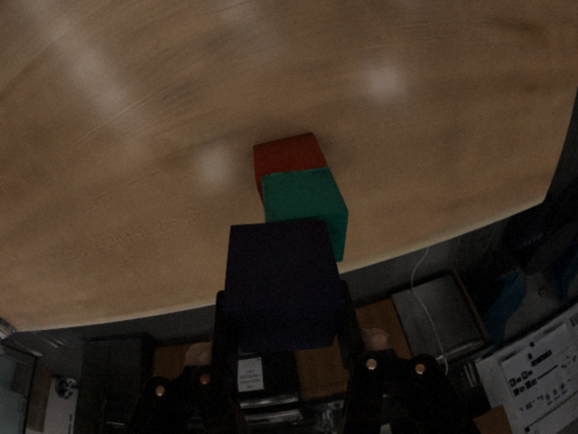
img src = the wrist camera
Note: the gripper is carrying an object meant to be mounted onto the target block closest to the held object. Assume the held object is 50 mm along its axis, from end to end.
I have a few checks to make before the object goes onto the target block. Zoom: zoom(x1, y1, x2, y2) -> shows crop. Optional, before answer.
zoom(170, 130, 440, 400)
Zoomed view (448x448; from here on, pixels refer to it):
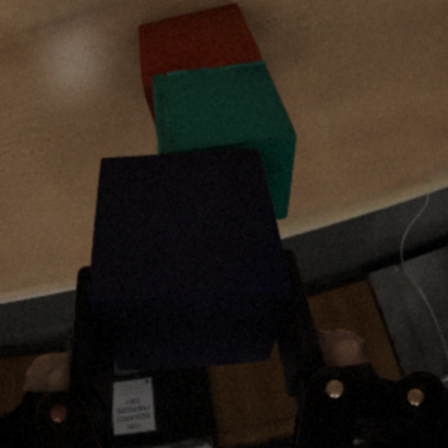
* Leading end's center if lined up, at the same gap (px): [231, 198]

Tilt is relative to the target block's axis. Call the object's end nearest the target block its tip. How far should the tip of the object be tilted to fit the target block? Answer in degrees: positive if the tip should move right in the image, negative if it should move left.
-3°

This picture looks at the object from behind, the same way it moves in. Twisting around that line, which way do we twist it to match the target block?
Counterclockwise.

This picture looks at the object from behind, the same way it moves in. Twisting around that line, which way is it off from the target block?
Clockwise.

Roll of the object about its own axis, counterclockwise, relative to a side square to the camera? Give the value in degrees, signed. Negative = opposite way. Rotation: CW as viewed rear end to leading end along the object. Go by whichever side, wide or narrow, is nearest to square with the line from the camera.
0
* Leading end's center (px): [183, 204]
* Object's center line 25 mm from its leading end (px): [187, 264]
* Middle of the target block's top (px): [229, 190]
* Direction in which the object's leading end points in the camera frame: [-0.07, -0.67, 0.74]

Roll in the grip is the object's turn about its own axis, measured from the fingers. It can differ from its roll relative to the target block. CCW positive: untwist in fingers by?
+2°

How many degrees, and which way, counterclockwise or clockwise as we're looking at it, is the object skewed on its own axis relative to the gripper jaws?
2 degrees clockwise
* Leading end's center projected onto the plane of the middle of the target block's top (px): [181, 196]

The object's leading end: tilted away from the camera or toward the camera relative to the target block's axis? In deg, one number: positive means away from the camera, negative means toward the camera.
+1
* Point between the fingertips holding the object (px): [187, 267]
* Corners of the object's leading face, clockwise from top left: [100, 156], [259, 147], [249, 241], [122, 249]
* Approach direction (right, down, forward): [-0.13, -0.67, 0.73]
